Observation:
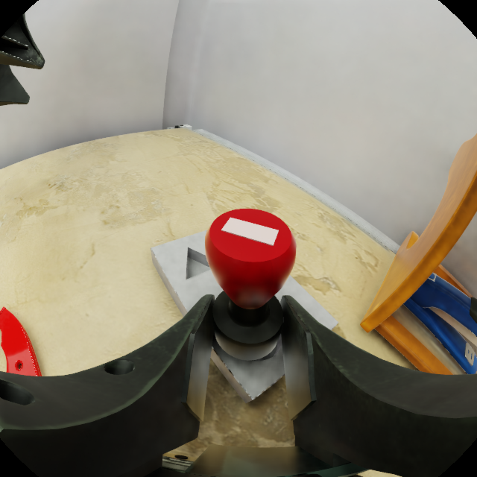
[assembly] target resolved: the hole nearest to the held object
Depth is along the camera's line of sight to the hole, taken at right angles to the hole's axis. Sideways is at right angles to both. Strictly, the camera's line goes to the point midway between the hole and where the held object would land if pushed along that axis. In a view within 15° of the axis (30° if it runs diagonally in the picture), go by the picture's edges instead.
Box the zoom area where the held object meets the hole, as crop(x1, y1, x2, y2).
crop(180, 160, 440, 420)
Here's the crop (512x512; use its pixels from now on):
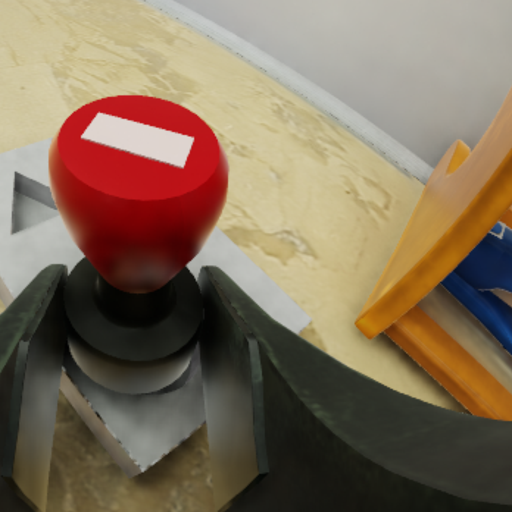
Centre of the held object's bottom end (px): x=130, y=335
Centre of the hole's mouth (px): x=143, y=335
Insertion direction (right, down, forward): [-0.18, 0.75, 0.63]

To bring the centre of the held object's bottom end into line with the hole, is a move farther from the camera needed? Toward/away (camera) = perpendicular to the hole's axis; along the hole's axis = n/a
Yes

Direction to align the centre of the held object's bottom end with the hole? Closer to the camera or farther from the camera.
Farther
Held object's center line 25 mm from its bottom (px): x=130, y=291
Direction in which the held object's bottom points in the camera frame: [0.03, 0.78, 0.62]
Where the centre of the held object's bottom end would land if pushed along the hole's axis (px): x=126, y=342
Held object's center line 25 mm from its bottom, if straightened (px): x=150, y=294

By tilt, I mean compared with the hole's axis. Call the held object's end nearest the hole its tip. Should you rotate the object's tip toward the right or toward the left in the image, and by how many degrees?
Toward the left, 11°

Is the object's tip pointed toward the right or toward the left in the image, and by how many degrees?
Toward the right, 11°
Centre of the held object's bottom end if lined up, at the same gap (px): x=147, y=328
